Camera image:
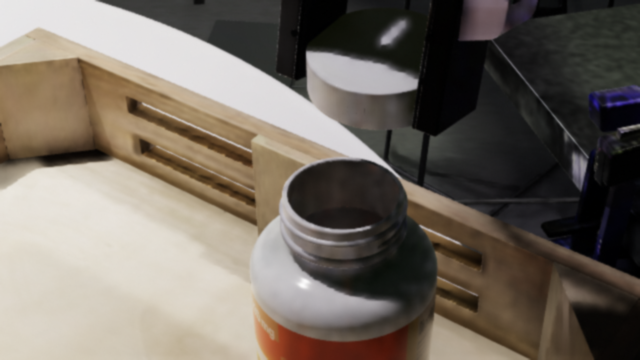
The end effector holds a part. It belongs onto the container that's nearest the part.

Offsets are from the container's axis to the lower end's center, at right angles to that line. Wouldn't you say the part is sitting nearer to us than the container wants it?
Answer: No
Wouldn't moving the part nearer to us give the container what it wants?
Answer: Yes
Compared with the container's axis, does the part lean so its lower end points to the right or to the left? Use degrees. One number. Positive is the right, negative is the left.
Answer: 2
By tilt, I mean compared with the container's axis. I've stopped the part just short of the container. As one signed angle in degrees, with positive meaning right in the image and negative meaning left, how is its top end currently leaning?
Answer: -2°
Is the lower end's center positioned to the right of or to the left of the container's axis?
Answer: right
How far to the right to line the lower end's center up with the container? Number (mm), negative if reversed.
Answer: -10.4
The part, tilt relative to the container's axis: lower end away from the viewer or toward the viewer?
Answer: away
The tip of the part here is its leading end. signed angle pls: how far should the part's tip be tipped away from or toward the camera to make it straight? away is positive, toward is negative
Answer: -4°
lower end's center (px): (382, 83)
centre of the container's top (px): (343, 192)
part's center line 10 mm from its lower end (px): (381, 52)
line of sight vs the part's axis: 53°
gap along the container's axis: 34.3 mm
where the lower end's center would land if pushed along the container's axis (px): (379, 184)
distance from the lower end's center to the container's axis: 11.0 mm
